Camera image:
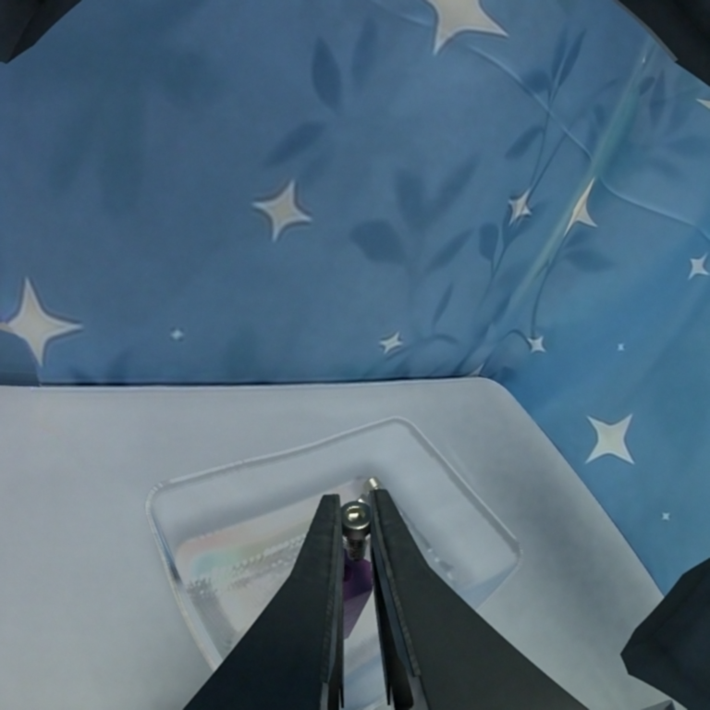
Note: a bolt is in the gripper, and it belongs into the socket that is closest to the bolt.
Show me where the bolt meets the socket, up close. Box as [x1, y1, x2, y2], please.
[300, 480, 420, 600]
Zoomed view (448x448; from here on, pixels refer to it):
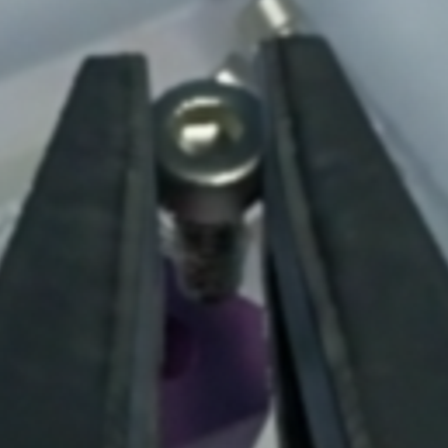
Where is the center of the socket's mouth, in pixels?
x=153, y=344
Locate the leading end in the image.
x=210, y=278
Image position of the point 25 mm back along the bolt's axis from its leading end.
x=207, y=143
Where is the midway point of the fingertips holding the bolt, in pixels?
x=204, y=89
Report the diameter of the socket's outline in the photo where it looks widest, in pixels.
93 px
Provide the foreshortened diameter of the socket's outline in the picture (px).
69 px
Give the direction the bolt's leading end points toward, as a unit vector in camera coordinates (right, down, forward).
[0.01, 0.84, 0.55]
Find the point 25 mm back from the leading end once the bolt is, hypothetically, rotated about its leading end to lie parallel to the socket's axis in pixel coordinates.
x=280, y=87
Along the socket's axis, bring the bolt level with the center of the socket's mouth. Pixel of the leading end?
x=197, y=312
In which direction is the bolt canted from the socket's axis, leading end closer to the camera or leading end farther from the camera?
Farther
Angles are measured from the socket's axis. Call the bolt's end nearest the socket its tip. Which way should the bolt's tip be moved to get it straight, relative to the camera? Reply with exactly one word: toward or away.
toward
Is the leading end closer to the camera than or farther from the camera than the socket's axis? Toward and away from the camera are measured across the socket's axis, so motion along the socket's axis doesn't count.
Farther
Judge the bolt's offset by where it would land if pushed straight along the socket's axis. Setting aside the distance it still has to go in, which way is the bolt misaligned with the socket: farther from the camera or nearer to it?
Farther
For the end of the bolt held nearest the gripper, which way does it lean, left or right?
left
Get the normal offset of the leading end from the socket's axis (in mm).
6.0 mm
